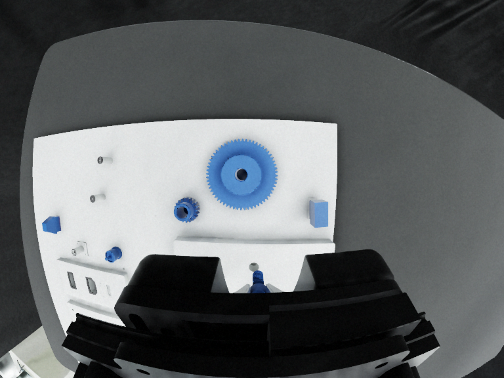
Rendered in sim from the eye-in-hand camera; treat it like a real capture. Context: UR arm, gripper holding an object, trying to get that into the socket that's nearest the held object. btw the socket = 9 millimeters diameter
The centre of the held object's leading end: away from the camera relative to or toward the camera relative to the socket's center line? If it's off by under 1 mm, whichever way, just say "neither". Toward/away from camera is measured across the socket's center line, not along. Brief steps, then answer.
Leading end at x=257, y=274, socket at x=253, y=267
Gap along the axis ≈ 26.6 mm
Pushed straight in, it lands at x=257, y=261
Its miss has a component of 5.4 px toward the camera
Scale that way ≈ 1.0 px/mm
Offset = 5.4 / 1.0 = 5.4 mm
=> Toward

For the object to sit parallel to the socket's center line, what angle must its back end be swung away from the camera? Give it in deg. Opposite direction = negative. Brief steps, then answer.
If it were straight, the object would be seen about 26° from end-on
It's seen about 35° from end-on
Its back end leans 35 - 26 = 9° away from the camera, so its leading end points toward the camera
=> -9

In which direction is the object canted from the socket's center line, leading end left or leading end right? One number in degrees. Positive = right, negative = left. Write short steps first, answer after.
Leading end at x=257, y=274
20 mm back along its center line: x=258, y=289
If it were straight, that would be at x=258, y=286
The difference has a component of 0.1 px right
At about 1.41 px/mm, that's 0.1 / 1.41 = 0.1 mm
Its back end leans asin(0.1 / 20) = 0° that way
=> 0

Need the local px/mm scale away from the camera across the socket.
1.0

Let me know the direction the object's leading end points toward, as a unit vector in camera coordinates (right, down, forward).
[0.00, -0.23, 0.97]
